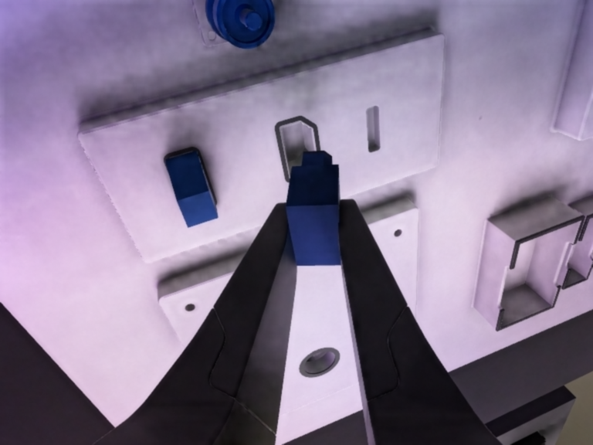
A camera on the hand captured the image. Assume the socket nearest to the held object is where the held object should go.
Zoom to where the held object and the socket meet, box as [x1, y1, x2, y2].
[250, 80, 430, 260]
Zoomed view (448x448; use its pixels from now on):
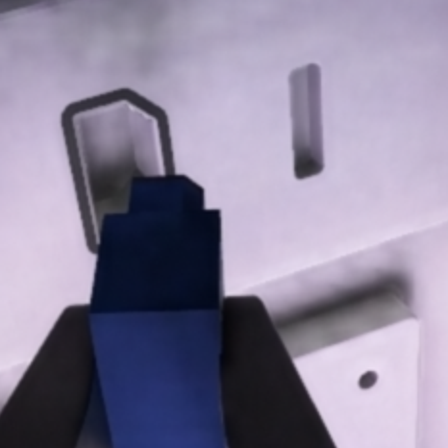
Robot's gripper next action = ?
Tilt the held object's back end 23 deg to the right and 9 deg toward the top of the picture, pivoting on its leading end. Then push it straight in.
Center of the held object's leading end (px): (172, 234)
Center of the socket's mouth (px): (124, 172)
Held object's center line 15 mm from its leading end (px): (167, 318)
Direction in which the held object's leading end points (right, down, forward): [0.08, -0.69, 0.72]
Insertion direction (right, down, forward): [-0.32, -0.53, 0.79]
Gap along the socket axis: 19.4 mm
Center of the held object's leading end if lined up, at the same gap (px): (177, 235)
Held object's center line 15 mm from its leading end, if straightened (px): (223, 296)
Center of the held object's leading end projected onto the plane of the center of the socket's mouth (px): (120, 171)
